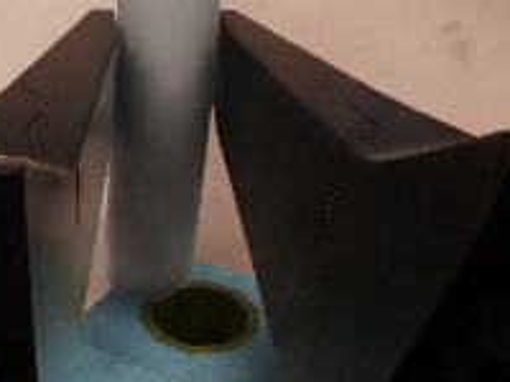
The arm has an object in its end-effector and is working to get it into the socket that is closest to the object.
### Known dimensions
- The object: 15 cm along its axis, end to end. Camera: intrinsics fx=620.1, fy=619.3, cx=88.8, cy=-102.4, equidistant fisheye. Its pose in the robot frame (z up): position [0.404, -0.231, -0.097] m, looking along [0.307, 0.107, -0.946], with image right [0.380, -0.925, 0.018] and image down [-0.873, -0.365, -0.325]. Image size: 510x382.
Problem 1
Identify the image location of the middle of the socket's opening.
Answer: [199, 314]
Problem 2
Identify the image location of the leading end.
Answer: [146, 281]
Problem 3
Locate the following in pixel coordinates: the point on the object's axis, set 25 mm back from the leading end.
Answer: [157, 170]
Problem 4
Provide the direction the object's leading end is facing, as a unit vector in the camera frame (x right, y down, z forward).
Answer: [-0.04, 1.00, 0.05]
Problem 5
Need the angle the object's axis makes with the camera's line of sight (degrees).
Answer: 52
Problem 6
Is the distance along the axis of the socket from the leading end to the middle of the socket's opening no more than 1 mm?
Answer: Yes
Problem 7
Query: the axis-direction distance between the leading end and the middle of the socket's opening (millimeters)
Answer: 0
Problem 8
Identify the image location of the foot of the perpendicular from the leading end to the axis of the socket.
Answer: [200, 313]
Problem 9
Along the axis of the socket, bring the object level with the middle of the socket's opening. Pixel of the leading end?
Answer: [146, 283]
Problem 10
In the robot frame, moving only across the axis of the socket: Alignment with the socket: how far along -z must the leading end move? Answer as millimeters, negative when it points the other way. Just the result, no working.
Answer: -9
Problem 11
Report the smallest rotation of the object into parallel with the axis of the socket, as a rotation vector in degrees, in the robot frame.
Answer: [0, 1, -1]
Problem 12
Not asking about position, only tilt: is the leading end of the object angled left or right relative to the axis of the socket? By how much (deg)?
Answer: 1 degree right
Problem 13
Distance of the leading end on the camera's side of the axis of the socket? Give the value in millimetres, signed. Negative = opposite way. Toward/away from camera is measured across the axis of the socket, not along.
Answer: -8
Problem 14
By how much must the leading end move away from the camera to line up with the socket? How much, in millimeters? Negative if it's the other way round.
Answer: -8
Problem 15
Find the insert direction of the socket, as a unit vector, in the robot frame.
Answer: [-0.88, -0.31, -0.36]
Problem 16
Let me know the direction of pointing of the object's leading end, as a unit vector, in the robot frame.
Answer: [-0.87, -0.32, -0.37]
